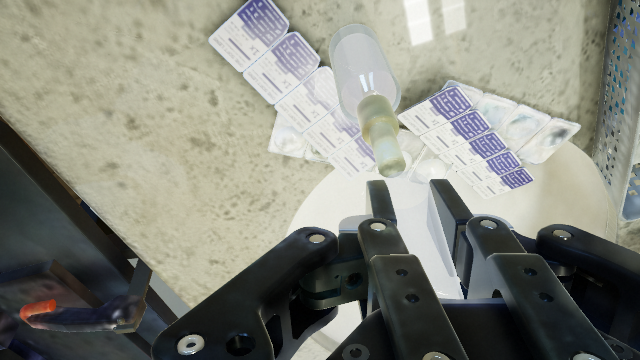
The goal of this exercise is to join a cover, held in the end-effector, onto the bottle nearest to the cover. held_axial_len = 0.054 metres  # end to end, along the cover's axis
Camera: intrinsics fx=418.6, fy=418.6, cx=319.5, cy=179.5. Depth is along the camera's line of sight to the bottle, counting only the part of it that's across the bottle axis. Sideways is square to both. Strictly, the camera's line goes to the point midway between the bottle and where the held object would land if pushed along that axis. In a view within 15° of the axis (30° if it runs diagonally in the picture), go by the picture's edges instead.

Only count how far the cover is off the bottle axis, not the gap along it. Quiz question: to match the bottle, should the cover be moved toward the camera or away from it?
Toward it
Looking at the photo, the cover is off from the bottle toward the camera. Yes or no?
No
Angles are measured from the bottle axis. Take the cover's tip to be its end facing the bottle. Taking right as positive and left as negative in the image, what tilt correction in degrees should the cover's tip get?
-3°
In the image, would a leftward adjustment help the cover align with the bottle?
Yes
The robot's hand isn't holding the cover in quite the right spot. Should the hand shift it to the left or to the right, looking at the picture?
It should shift it to the left.
